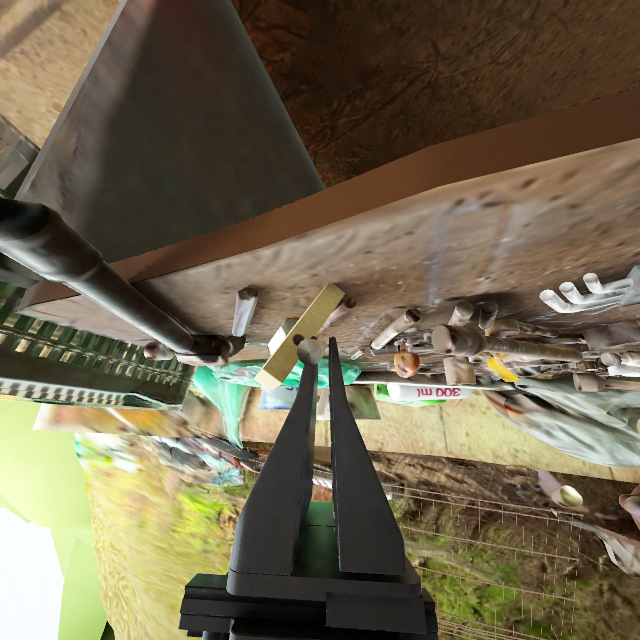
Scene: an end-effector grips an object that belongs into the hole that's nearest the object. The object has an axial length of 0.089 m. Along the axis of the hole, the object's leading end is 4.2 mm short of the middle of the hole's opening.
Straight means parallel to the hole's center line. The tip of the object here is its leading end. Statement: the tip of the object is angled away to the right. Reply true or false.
true

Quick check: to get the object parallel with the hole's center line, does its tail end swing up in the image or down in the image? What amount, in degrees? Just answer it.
up, 16 deg

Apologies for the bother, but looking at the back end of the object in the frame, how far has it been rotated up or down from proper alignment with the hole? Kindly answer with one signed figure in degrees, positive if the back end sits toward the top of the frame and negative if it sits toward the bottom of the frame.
-16°

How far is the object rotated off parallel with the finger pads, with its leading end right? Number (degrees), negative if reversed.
0

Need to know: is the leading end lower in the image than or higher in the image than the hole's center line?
lower

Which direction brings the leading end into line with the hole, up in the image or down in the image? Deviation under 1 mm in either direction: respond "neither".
up

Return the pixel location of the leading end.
(322,345)

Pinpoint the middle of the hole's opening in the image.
(298,339)

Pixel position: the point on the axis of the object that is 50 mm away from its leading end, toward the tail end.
(318,347)

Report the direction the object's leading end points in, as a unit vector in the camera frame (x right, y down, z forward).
[0.04, 0.09, 1.00]

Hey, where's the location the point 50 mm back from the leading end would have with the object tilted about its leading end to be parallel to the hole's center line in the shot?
(368,314)

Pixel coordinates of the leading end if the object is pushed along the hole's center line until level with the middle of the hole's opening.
(320,347)

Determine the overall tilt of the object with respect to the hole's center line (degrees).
28 deg
